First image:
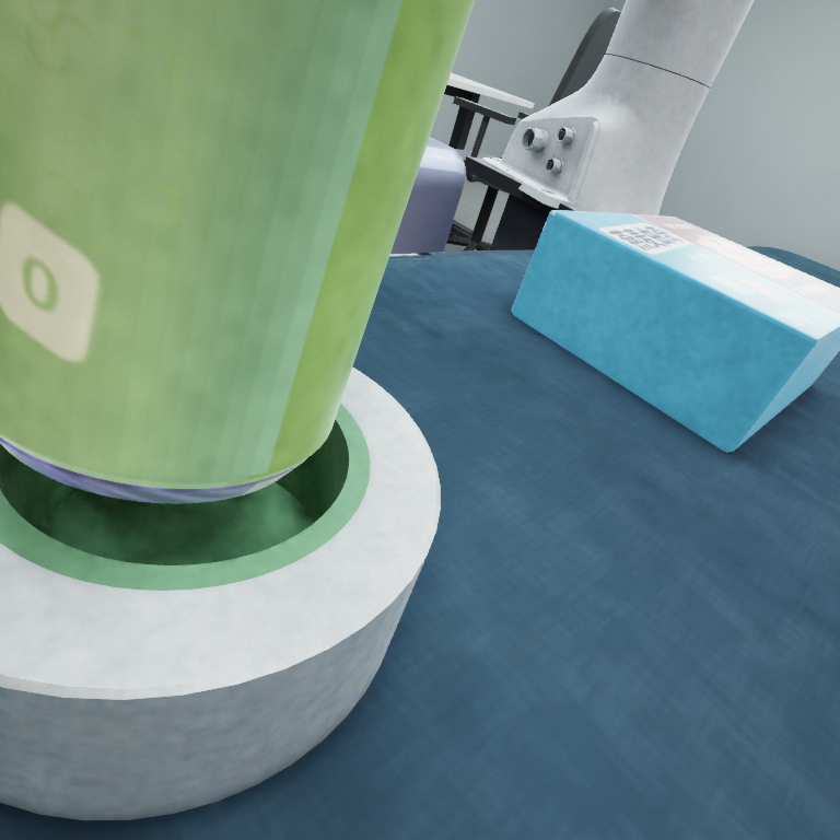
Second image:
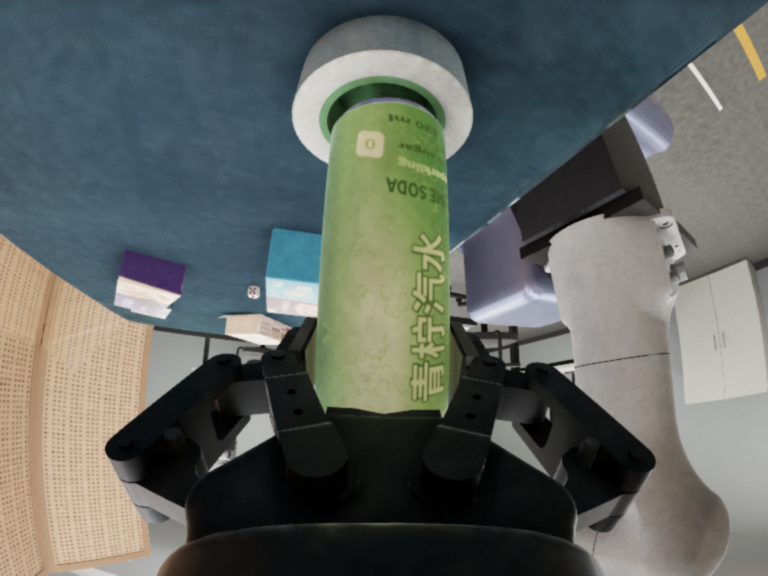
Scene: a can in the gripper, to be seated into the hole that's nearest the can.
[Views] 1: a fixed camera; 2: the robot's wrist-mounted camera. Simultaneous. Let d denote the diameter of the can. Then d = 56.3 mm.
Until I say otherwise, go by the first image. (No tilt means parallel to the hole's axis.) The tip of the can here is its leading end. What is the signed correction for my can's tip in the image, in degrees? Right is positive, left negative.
7°
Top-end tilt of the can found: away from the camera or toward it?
The top end is tilted 6° away from the camera.
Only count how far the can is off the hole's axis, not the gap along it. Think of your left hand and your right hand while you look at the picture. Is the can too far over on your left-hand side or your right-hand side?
It's too far over on the left-hand side.
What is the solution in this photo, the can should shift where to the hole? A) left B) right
B
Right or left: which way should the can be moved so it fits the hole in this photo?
right
